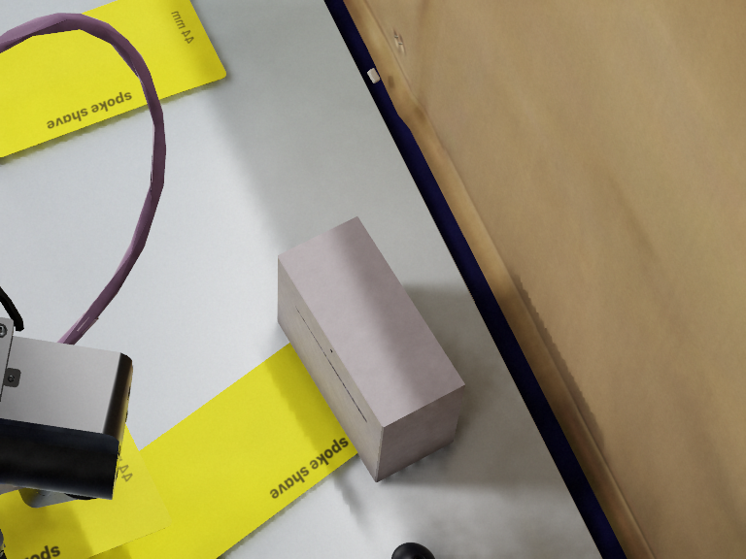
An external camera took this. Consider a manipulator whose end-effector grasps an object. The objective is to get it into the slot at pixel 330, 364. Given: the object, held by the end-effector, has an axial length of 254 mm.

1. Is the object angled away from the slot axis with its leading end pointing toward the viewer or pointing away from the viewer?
Away
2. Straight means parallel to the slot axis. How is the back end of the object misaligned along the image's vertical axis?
Tilted up
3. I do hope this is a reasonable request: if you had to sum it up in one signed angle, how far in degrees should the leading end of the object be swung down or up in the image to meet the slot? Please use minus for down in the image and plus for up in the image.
+6°
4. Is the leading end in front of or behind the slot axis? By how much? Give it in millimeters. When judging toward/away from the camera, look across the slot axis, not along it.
Unclear from this view: probably between 21.0 mm in front and 11.0 mm in front. I'd look again from closer, or from another side.
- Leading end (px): (143, 460)
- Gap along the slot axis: 113.2 mm
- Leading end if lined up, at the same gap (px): (138, 462)
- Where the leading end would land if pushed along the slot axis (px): (338, 361)
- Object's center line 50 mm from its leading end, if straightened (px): (53, 506)
